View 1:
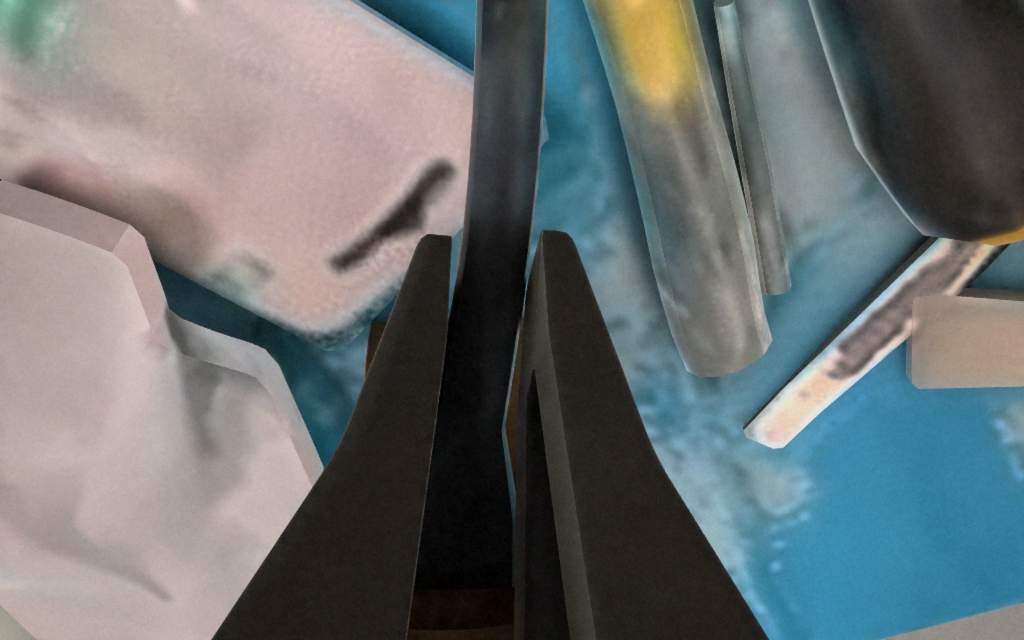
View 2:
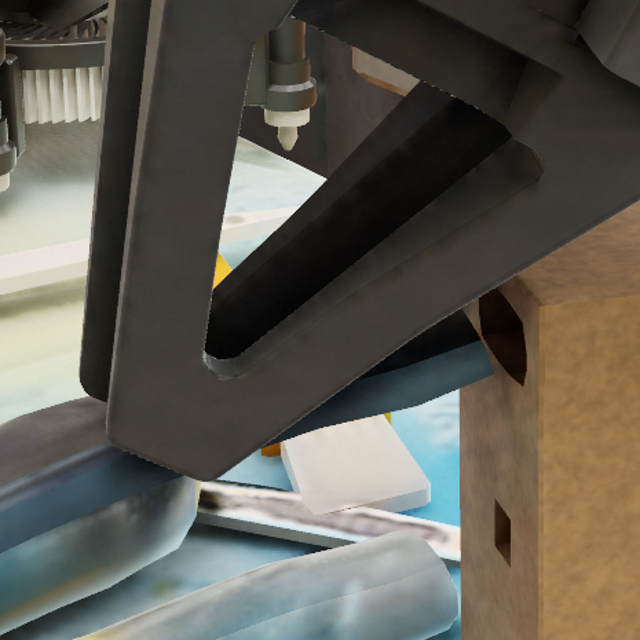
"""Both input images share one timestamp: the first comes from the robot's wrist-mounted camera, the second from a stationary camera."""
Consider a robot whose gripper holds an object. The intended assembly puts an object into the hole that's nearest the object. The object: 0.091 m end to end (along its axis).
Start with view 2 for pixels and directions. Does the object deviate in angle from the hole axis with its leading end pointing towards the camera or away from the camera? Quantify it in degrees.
13 degrees towards
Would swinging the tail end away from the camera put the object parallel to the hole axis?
no
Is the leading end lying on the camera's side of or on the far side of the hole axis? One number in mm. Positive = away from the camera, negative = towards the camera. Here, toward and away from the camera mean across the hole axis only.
-0.4
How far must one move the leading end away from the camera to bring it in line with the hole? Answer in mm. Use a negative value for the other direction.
0.4
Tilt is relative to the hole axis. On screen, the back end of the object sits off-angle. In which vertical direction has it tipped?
Down
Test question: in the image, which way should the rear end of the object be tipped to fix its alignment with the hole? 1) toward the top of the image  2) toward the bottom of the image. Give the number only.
1
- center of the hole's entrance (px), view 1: (456, 600)
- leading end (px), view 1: (452, 581)
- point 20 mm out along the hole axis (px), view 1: (452, 483)
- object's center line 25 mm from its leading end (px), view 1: (465, 395)
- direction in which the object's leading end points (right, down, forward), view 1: [-0.07, 0.98, 0.20]
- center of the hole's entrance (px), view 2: (502, 330)
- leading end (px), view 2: (476, 335)
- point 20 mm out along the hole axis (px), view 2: (347, 348)
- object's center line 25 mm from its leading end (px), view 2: (291, 412)
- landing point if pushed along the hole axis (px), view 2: (503, 331)
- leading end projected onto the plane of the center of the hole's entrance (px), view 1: (453, 600)
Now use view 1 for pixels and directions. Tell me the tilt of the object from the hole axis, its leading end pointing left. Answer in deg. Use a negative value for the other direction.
5
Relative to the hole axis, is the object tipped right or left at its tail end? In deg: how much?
5 degrees right
